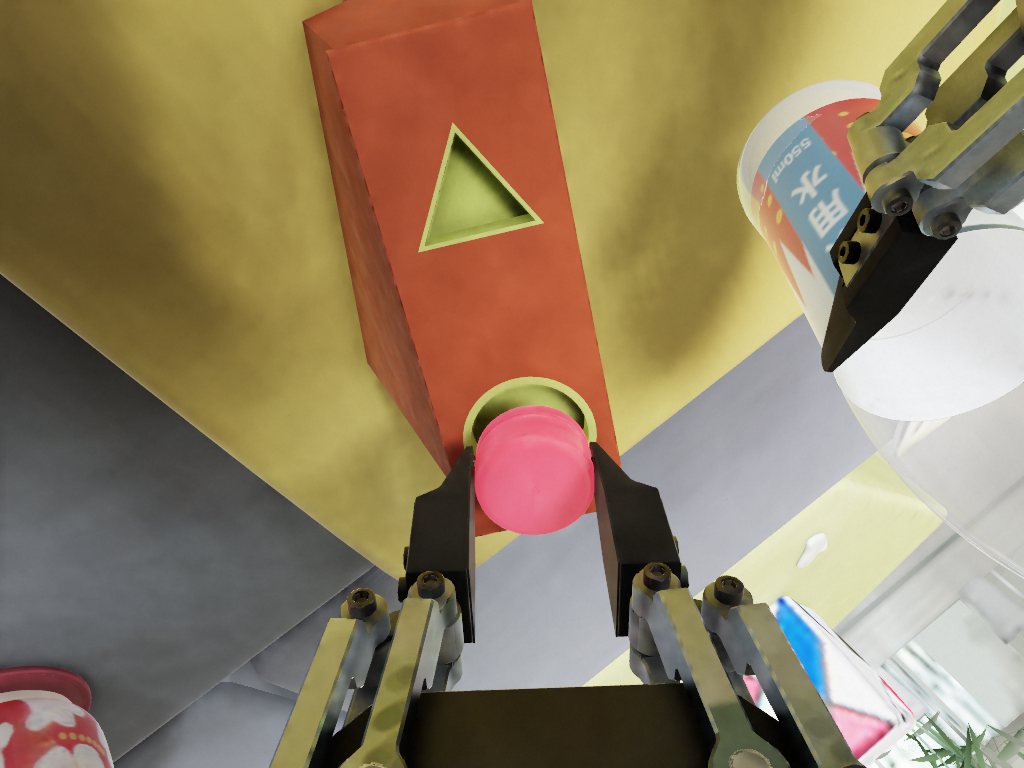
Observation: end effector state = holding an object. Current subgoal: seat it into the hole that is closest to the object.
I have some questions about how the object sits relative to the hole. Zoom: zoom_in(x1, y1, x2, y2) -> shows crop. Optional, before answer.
zoom_in(390, 320, 620, 550)
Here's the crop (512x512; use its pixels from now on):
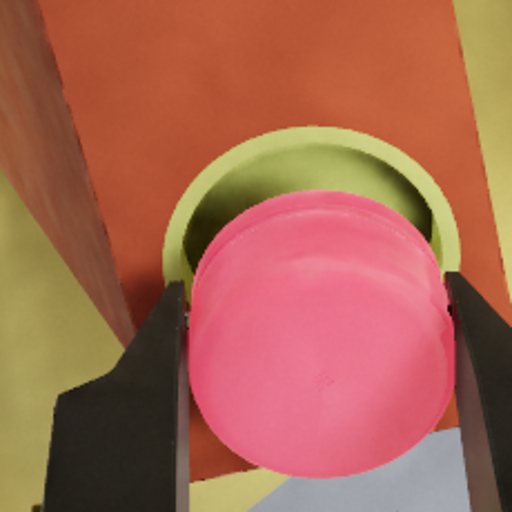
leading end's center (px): (317, 297)
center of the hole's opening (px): (311, 263)
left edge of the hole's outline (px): (181, 278)
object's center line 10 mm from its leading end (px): (321, 342)
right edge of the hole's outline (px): (442, 248)
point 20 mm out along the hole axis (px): (320, 338)
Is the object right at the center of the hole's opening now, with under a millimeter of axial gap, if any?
no
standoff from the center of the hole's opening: 1.36 cm
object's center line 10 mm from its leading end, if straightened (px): (322, 337)
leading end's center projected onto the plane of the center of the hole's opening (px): (311, 248)
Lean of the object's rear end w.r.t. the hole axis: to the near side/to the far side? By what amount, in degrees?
far side, 4 degrees
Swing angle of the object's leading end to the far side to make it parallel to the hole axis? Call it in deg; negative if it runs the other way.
+4
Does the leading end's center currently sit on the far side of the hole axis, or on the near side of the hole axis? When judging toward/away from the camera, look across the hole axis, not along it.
near side
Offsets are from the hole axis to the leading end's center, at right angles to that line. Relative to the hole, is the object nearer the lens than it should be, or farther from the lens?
Nearer
